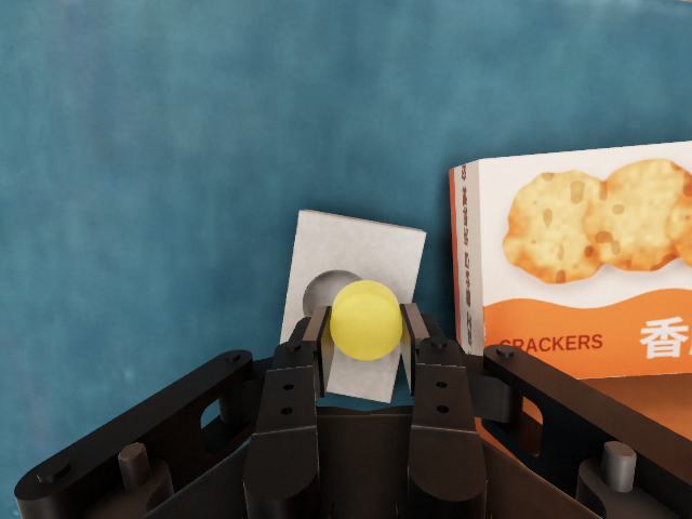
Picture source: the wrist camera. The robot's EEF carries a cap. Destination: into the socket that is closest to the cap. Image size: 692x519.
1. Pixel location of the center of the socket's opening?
[338, 305]
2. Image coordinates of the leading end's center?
[365, 312]
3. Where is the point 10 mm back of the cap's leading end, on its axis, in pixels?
[365, 321]
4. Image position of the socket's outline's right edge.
[374, 309]
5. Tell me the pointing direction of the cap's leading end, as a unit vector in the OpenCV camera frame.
[0.04, -0.23, 0.97]
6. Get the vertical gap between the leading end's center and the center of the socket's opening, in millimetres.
11.6
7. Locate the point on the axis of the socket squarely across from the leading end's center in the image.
[336, 312]
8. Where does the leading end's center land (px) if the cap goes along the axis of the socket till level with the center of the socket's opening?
[365, 304]
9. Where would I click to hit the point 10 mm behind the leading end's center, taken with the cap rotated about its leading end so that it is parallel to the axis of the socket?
[365, 319]
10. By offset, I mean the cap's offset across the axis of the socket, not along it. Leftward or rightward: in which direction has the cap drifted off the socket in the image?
Rightward
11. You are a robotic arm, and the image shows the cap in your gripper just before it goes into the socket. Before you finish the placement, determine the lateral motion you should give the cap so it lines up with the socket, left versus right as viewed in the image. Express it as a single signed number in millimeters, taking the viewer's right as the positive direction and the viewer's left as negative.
-13.3 mm
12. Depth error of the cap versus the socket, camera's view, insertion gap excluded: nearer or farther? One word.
nearer
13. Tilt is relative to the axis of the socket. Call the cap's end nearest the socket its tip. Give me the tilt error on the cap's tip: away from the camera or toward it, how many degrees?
Toward the camera, 3.2°
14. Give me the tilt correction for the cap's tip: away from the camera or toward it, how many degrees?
Away from the camera, 3.2°
